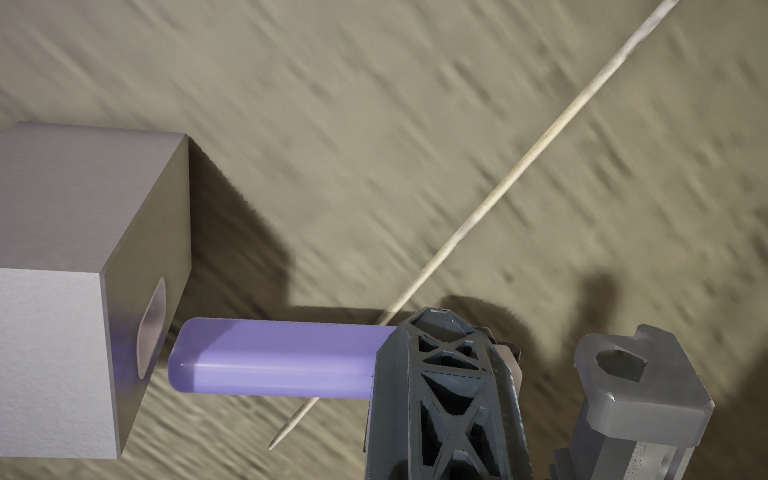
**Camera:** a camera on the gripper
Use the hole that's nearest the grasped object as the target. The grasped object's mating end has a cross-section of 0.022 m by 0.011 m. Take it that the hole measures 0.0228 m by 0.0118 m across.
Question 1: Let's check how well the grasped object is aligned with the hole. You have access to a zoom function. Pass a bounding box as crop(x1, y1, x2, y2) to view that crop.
crop(100, 140, 440, 480)
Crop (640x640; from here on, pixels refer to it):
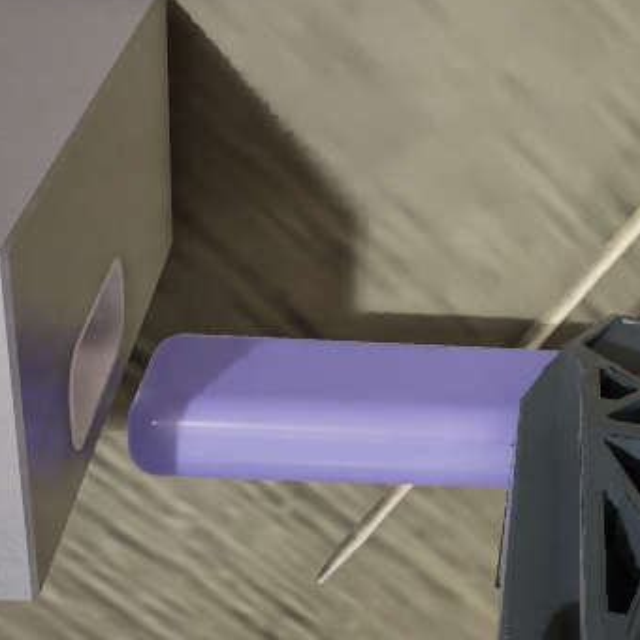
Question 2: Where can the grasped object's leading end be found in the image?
[140, 400]
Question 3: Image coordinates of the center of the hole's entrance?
[99, 349]
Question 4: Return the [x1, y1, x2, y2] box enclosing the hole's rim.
[73, 269, 121, 437]
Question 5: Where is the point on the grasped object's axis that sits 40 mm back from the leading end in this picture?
[460, 413]
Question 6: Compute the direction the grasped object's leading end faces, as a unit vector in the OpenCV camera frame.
[-0.99, -0.06, -0.11]
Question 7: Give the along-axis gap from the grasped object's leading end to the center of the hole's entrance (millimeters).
2.7 mm
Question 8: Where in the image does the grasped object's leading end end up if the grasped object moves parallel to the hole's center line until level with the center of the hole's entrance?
[117, 399]
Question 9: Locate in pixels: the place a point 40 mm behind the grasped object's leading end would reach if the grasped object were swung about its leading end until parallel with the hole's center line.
[460, 413]
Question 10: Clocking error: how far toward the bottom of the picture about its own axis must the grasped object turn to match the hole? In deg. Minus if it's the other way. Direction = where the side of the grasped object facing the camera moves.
7
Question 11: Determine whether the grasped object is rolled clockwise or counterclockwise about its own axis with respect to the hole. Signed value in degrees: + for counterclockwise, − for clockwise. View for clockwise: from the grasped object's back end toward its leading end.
-7
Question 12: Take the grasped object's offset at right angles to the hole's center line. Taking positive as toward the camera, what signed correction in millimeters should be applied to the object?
+13.0 mm
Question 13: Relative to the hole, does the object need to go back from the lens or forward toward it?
Forward toward the lens, 13.0 mm.
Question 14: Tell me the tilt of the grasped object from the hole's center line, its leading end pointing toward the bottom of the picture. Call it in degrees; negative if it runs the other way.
0
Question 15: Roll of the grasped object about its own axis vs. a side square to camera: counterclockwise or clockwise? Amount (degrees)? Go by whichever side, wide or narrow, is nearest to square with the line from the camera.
Counterclockwise, 30°
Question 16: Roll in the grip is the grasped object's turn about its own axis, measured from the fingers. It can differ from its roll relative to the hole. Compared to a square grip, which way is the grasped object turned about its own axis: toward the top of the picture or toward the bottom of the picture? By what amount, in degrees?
Up, 7°
